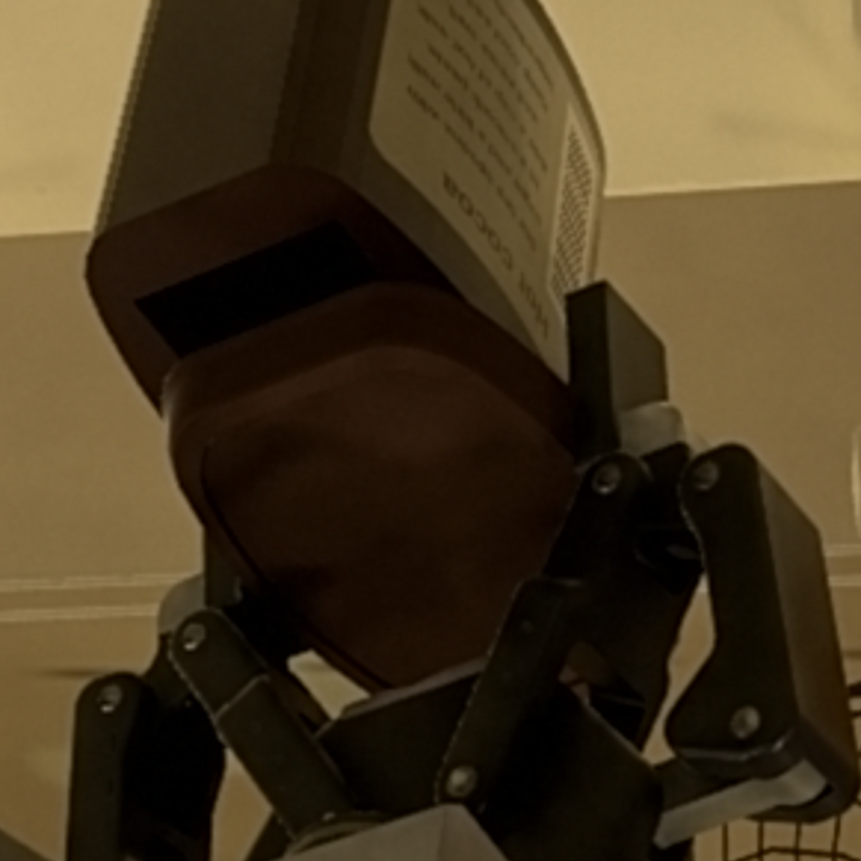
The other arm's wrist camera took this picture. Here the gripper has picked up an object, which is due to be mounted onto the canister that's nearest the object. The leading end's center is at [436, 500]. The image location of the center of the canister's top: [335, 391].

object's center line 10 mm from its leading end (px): [435, 543]
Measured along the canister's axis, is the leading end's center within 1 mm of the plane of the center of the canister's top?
no
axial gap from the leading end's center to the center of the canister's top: 23.8 mm
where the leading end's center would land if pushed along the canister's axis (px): [449, 408]
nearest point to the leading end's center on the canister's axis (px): [319, 484]
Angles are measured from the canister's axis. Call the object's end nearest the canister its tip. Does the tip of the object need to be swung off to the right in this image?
Yes.
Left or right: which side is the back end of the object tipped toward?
Right
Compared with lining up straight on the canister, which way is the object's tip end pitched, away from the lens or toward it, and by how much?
Toward the lens, 4°
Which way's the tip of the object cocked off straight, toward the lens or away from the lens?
Toward
